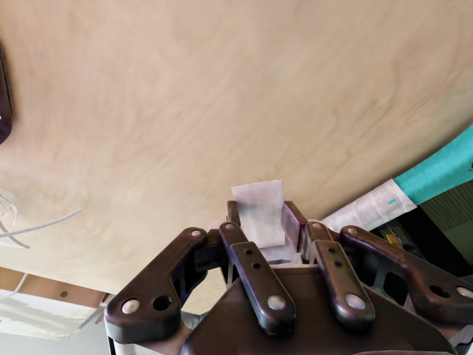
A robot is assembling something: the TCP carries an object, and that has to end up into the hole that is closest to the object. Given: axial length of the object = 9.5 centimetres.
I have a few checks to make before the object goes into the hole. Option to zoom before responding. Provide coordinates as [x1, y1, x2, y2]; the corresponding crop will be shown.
[200, 150, 360, 310]
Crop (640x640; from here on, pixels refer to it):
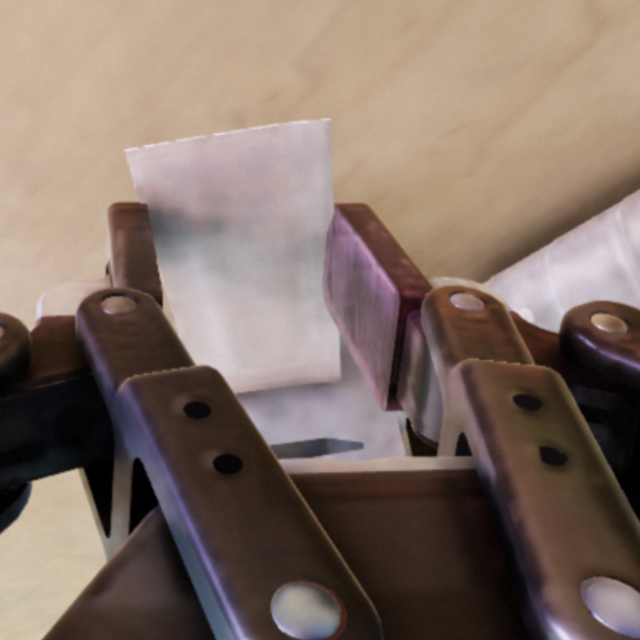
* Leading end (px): (268,388)
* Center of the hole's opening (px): (279,453)
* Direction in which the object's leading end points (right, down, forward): [0.18, 0.68, 0.71]
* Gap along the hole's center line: 1 mm
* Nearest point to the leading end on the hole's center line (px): (279,451)
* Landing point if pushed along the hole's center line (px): (269,391)
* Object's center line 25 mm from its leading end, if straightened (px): (256,330)

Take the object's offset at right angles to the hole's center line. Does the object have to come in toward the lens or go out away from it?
in

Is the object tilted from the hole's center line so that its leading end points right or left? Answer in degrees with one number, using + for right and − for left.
-1

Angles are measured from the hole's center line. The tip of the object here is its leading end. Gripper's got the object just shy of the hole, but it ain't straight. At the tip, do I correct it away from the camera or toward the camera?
Toward

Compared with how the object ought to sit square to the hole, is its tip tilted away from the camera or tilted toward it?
Away from the camera
